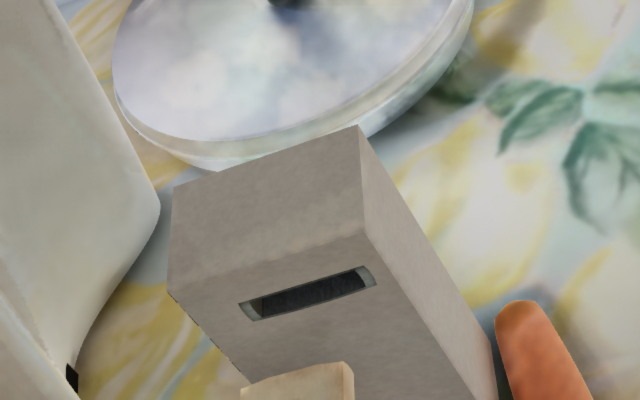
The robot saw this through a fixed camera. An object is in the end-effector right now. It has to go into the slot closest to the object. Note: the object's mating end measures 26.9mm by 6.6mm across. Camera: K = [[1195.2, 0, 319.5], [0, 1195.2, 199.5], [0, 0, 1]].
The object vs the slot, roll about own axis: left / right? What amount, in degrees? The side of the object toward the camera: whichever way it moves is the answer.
Left, 1°
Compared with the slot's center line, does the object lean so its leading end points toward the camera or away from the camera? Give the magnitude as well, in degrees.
Away, 2°
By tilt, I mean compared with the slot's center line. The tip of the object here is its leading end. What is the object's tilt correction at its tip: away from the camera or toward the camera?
The tip needs 2° toward the camera.
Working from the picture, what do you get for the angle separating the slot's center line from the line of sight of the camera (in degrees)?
53°
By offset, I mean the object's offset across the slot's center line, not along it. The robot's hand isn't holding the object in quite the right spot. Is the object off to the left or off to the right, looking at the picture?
It's off to the left.
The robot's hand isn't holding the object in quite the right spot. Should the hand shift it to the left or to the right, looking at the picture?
It should shift it to the right.
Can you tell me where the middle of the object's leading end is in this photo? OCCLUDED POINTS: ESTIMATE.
(296, 376)
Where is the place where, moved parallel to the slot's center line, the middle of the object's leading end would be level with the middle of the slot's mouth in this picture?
(294, 305)
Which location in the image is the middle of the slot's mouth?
(307, 295)
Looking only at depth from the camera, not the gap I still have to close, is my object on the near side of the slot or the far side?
It's on the far side.
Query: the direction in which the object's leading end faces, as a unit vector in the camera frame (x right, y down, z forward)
[0.00, -0.72, 0.69]
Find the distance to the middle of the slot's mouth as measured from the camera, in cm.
28.3 cm
